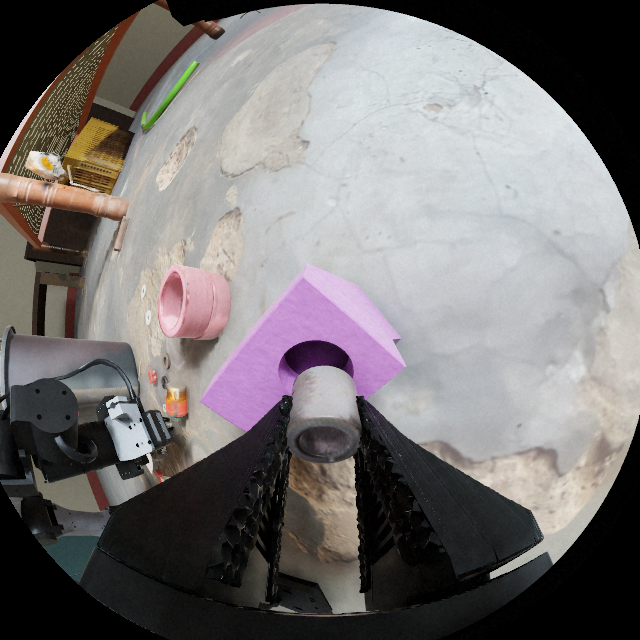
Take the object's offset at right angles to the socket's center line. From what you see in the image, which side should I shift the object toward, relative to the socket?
The left
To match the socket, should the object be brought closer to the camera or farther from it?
Closer
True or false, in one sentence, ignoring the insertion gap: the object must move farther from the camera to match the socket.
False, it must not move farther from the camera.
